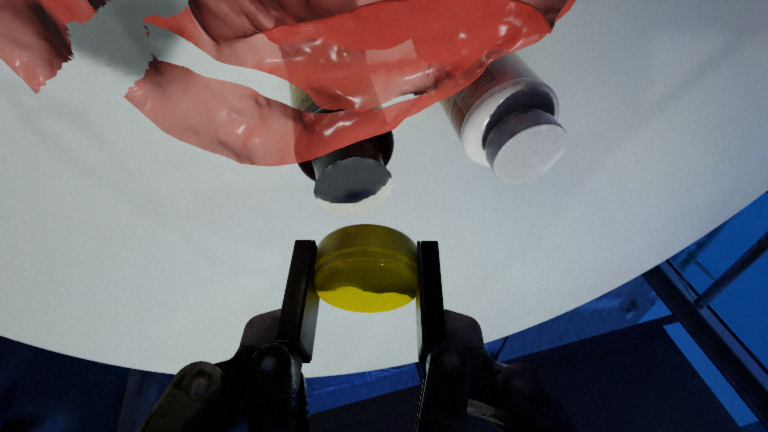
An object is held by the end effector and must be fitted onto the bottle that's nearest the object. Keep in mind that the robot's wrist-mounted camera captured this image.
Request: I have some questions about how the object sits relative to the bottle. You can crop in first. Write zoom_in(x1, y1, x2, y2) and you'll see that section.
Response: zoom_in(240, 120, 470, 350)
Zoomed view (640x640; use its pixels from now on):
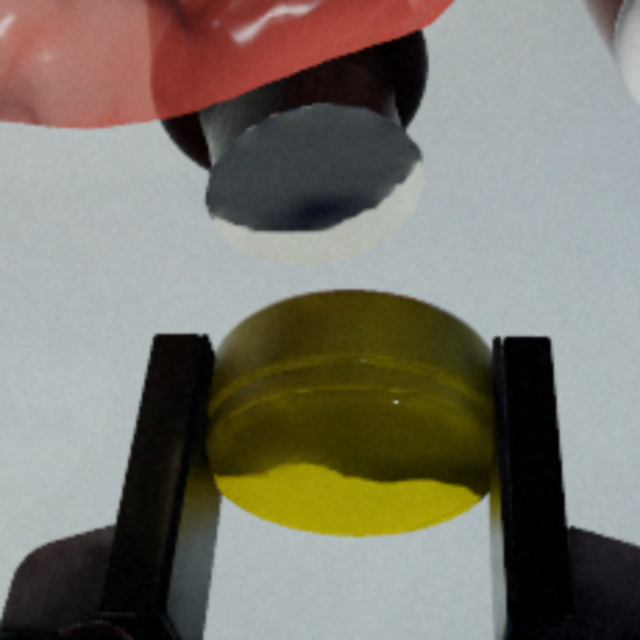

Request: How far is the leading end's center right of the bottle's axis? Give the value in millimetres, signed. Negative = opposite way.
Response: 0

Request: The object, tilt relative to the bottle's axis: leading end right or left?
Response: right
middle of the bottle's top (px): (317, 191)
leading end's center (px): (356, 377)
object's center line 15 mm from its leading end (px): (351, 473)
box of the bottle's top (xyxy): [206, 105, 425, 266]
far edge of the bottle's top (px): (333, 263)
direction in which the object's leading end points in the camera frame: [0.01, -0.77, 0.64]

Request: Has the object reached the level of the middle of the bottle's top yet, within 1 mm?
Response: no
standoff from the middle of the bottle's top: 37 mm
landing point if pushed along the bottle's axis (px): (315, 193)
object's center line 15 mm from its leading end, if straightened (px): (376, 469)
